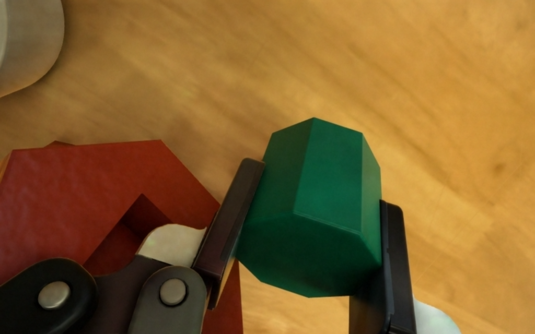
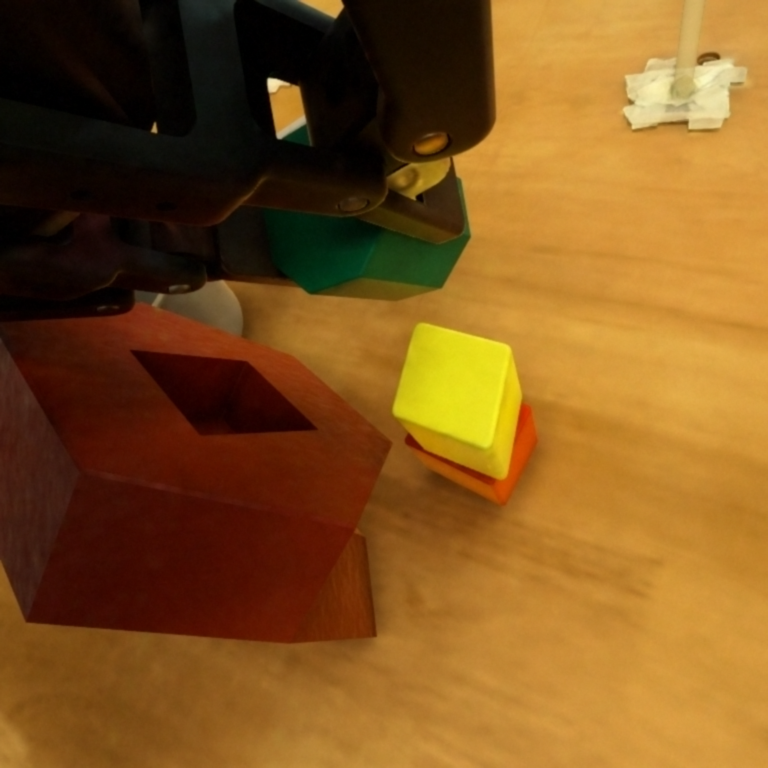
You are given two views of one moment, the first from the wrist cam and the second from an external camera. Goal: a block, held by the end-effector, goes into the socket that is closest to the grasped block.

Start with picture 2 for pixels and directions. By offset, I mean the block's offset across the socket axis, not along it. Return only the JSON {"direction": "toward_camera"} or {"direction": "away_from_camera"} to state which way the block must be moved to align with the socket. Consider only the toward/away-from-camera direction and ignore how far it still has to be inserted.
{"direction": "toward_camera"}
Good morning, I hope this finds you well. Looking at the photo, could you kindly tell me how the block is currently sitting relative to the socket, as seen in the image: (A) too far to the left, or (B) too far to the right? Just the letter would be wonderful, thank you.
B
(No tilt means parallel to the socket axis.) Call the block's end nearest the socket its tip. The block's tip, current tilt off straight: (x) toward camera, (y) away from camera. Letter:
y
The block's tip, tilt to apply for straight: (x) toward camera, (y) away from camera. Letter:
x
